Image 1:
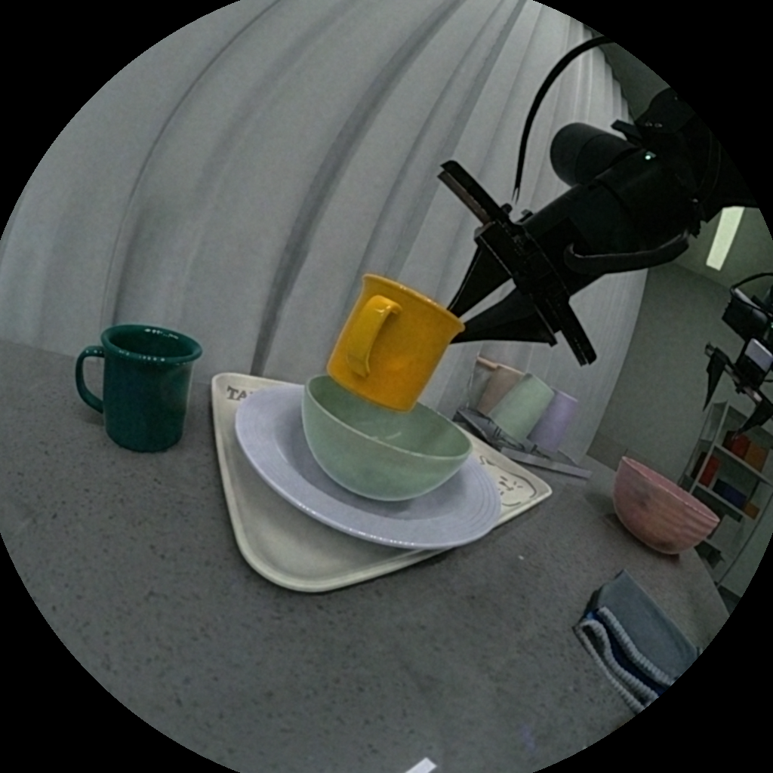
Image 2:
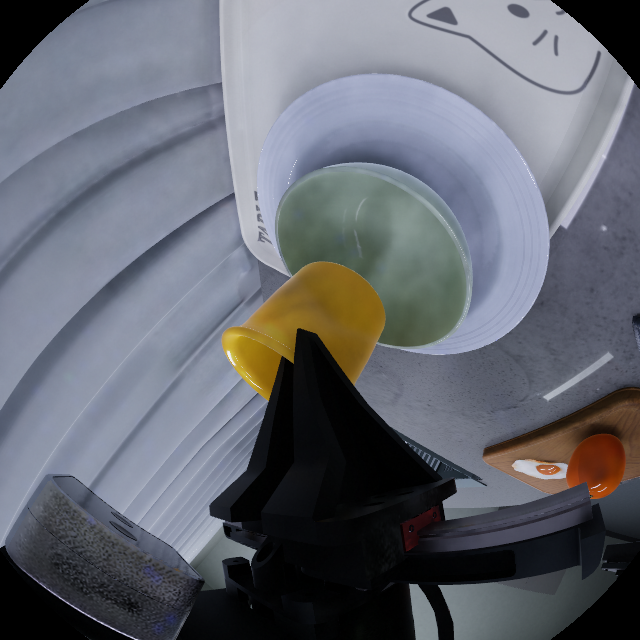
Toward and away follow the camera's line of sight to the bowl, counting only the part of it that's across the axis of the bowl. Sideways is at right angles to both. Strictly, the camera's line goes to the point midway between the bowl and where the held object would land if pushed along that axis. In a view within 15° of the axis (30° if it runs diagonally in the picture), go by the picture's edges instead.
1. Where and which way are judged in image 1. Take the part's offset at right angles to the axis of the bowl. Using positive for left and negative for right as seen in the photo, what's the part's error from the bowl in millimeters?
+21.5 mm
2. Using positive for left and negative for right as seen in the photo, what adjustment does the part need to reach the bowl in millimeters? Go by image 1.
-21.5 mm
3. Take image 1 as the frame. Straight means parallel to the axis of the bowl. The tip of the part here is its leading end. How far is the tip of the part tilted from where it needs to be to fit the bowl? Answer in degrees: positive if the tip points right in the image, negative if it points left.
-6°
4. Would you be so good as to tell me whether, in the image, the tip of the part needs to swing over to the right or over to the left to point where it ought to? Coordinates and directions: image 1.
It needs to swing 6° over to the right.
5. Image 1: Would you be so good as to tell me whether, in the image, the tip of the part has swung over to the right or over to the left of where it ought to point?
It has swung 6° over to the left.
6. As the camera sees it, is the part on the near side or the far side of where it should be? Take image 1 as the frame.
the near side
